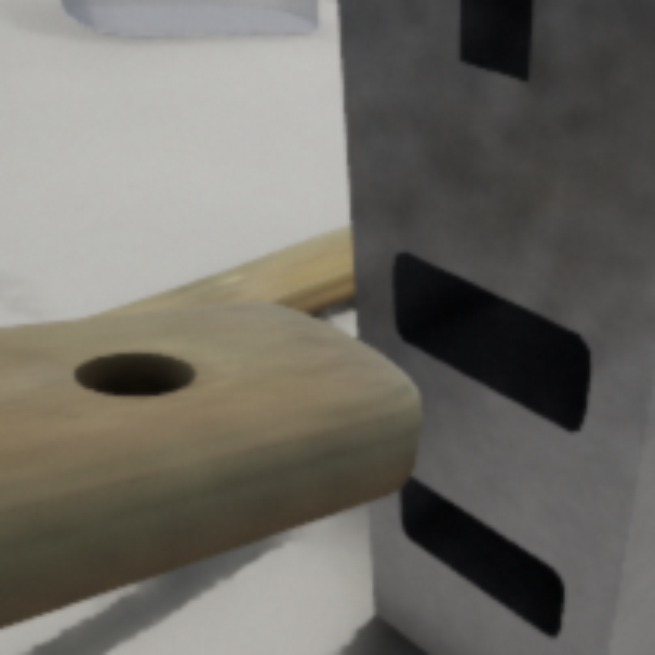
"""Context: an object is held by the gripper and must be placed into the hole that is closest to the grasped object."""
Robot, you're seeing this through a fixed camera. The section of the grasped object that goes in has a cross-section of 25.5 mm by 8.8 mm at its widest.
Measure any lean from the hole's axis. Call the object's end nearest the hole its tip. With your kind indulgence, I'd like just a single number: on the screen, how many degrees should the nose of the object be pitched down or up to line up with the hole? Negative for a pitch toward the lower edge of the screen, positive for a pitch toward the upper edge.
+12°
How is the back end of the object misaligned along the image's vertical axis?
Tilted up
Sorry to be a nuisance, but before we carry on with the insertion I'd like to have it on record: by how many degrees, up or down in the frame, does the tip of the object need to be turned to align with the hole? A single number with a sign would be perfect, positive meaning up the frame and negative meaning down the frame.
+12°
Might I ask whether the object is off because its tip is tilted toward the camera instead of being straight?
No
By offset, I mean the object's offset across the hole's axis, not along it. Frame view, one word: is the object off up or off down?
up
